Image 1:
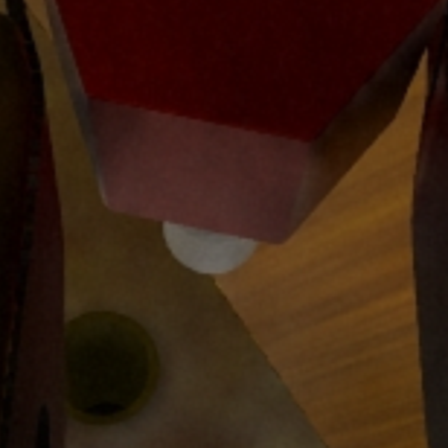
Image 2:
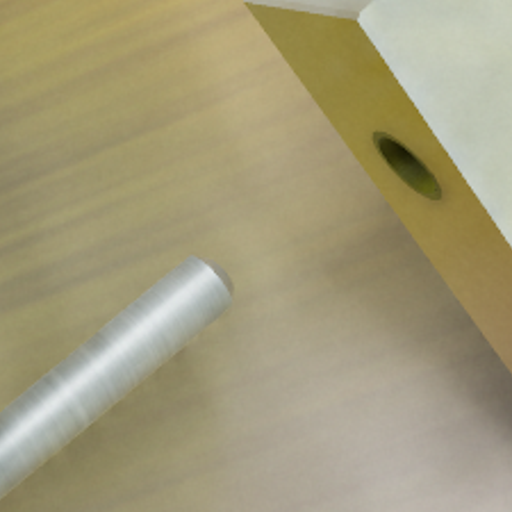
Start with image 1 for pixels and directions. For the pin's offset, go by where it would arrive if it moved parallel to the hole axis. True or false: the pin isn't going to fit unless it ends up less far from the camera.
True

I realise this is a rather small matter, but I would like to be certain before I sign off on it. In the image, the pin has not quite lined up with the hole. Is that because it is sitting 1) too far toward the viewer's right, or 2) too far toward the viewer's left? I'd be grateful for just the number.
1

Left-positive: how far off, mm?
-9.3 mm

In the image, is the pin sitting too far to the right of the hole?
Yes

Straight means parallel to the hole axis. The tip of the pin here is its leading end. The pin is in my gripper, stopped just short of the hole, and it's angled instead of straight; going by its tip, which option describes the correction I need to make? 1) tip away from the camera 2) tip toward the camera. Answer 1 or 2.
2

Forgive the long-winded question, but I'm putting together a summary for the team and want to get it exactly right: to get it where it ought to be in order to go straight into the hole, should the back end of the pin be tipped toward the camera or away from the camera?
Away
